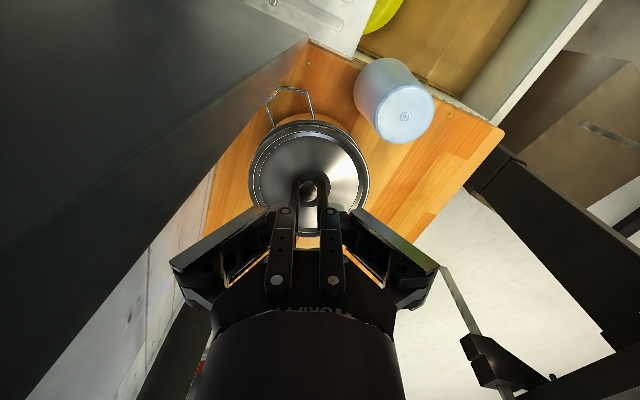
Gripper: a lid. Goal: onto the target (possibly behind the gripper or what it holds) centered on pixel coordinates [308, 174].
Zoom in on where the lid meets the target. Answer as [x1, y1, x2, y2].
[210, 90, 410, 290]
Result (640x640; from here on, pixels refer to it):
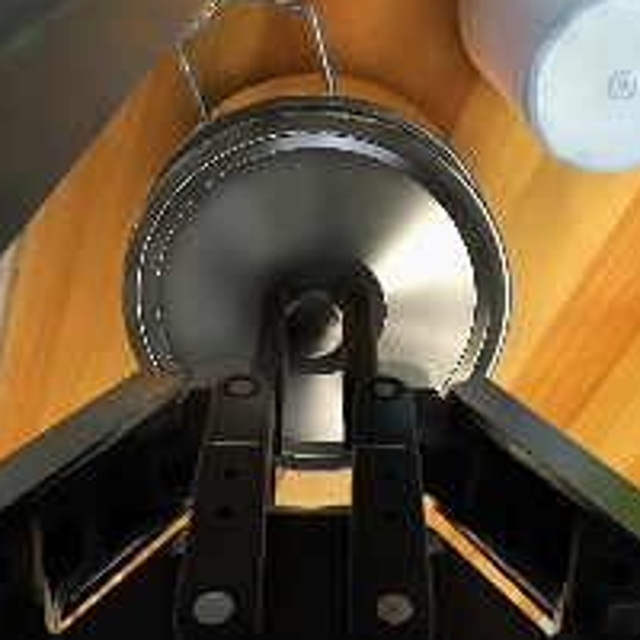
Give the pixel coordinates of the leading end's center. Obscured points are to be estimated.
(317, 306)
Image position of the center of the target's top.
(316, 270)
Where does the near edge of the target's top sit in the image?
(322, 93)
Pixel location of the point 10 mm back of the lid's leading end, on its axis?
(316, 322)
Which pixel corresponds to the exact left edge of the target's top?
(135, 263)
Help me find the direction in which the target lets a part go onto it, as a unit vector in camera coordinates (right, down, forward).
[-0.02, -0.59, 0.81]
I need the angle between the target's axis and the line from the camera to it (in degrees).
30°
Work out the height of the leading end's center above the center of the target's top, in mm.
17.7 mm
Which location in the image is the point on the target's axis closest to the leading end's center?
(315, 305)
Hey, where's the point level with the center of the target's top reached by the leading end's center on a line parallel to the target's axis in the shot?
(318, 271)
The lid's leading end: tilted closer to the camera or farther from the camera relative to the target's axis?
farther
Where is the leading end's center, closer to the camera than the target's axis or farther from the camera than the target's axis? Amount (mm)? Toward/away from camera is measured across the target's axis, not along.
farther, 0.3 mm
